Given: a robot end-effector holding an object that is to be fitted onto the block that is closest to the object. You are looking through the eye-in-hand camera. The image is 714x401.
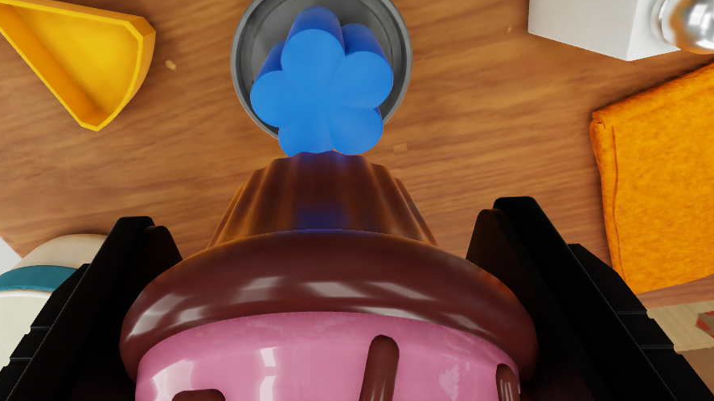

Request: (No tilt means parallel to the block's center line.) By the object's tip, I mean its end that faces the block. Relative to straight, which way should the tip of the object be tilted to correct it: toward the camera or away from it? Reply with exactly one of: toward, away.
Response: away
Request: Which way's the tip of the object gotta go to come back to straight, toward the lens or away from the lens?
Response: Away
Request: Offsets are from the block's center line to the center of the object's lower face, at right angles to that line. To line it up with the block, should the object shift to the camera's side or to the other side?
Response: the camera's side
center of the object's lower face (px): (321, 215)
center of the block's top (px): (322, 104)
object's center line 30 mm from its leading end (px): (324, 397)
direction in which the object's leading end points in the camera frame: [0.03, -0.68, 0.73]
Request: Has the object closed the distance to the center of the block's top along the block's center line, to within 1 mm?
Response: no
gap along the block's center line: 37.5 mm
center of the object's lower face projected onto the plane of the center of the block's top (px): (323, 127)
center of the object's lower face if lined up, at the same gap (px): (320, 185)
